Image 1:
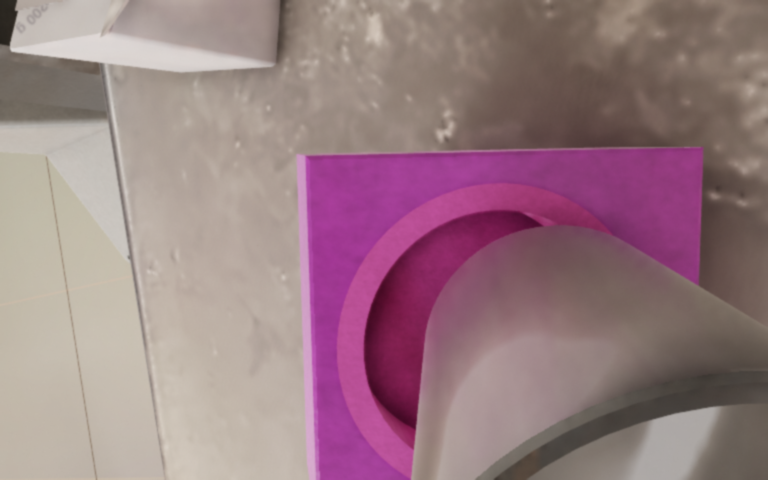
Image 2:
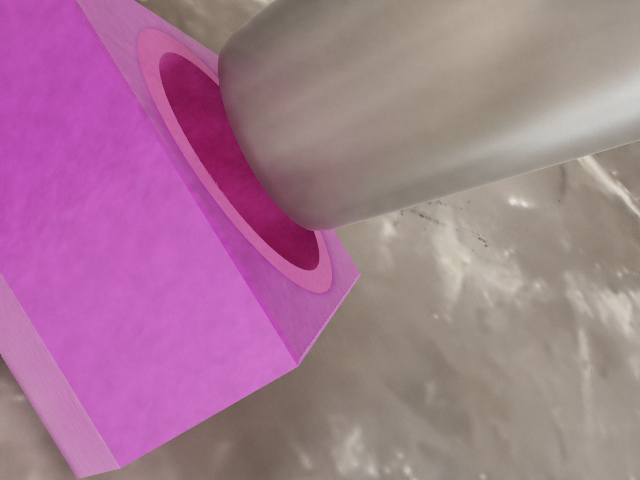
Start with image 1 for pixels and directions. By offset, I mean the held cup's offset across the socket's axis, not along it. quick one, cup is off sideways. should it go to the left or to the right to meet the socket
to the left
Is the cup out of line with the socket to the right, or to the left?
right
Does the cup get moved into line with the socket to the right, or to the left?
left
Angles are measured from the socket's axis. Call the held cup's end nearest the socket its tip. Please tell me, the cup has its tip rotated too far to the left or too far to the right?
Too far to the right.
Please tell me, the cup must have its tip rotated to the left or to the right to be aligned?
To the left.
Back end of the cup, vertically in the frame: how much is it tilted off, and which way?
10°, down
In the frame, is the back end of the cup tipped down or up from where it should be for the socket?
down
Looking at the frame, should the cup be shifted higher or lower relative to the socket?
Lower
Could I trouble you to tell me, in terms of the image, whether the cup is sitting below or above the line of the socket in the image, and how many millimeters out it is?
Above, 3 mm
